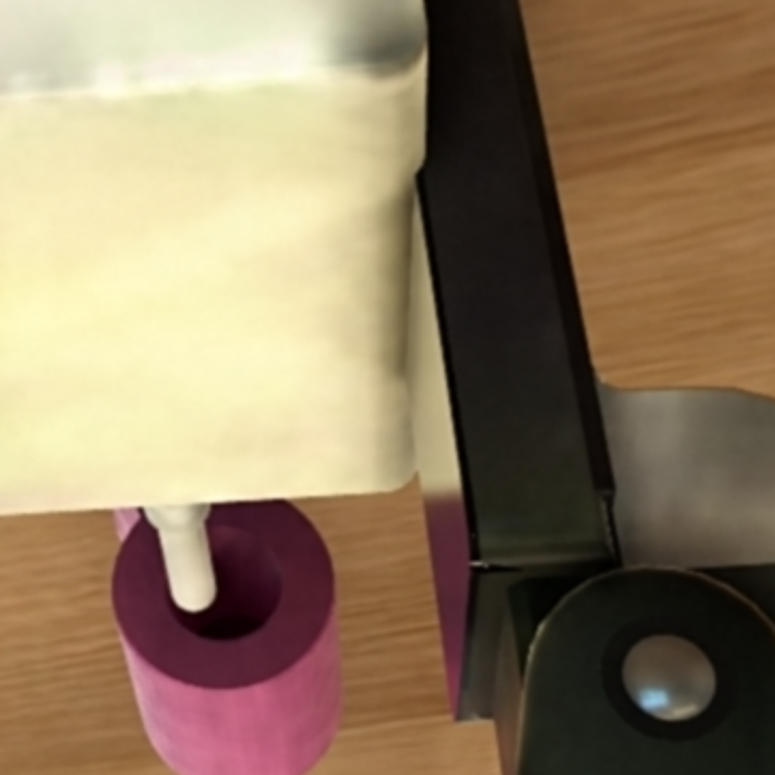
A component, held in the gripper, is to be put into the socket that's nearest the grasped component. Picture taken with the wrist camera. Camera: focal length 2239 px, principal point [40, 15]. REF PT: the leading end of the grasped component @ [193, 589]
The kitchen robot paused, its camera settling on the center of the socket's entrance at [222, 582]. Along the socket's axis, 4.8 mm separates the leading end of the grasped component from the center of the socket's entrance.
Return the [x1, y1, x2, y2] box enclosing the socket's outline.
[162, 526, 282, 640]

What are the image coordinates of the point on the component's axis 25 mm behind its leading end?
[169, 456]

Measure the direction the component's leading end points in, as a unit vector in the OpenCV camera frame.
[0.13, 0.61, 0.79]

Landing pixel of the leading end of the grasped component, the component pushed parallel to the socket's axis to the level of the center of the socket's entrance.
[198, 612]

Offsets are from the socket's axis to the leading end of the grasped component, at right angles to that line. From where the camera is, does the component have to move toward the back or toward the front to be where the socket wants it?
back

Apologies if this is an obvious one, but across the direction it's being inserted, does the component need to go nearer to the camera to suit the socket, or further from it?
further
